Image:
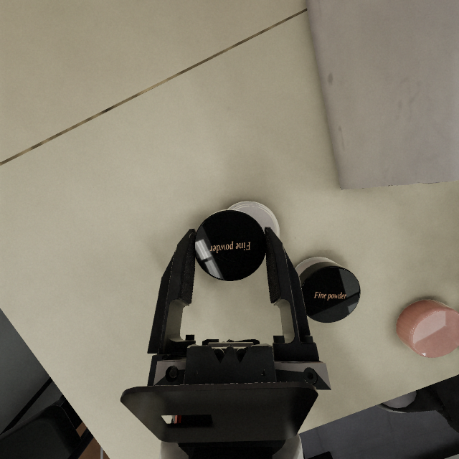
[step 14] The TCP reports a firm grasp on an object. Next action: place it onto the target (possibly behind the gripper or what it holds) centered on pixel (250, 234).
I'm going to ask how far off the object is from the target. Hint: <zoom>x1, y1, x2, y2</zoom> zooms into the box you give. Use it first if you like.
<zoom>120, 170, 310, 360</zoom>
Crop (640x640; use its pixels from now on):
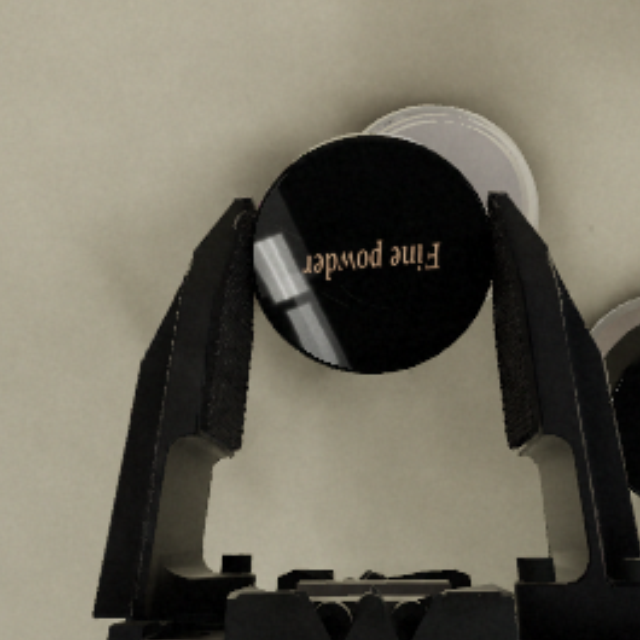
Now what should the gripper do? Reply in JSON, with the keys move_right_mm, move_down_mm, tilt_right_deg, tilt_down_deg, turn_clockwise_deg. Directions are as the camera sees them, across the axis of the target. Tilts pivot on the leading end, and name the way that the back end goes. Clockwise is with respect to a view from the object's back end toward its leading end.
{"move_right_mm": 16.2, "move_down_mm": -5.6, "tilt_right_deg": 0, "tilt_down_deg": 0, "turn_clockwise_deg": 0}
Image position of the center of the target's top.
(438, 217)
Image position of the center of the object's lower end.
(370, 246)
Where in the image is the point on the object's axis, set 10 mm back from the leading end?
(371, 257)
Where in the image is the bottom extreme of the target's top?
(436, 314)
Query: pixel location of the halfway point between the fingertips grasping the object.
(370, 201)
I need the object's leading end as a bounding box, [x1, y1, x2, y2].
[257, 132, 484, 353]
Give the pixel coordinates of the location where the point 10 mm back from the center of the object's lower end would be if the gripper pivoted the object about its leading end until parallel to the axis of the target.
(371, 257)
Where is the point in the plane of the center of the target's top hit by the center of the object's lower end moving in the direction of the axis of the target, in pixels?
(370, 240)
